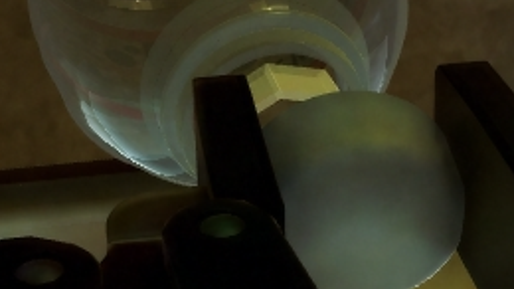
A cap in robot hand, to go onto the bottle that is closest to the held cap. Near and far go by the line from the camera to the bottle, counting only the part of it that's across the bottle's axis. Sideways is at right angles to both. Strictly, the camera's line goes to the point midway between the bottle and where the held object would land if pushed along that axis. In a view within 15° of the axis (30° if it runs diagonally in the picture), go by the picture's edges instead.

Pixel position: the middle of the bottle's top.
(290, 157)
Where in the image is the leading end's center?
(343, 177)
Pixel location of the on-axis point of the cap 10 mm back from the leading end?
(357, 226)
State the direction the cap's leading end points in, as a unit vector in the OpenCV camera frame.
[-0.01, -0.52, 0.85]
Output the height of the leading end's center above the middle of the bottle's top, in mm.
10.5 mm
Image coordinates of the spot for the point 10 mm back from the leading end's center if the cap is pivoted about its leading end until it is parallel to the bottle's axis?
(367, 222)
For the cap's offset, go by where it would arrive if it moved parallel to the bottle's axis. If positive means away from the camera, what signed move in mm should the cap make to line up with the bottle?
+1.4 mm
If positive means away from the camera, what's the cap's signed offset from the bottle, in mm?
-1.4 mm
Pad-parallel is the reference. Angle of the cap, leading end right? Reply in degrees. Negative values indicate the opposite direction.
1
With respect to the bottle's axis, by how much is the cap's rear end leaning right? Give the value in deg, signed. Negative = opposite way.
-7
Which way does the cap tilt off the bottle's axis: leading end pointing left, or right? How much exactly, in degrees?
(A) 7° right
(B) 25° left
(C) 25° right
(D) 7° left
A
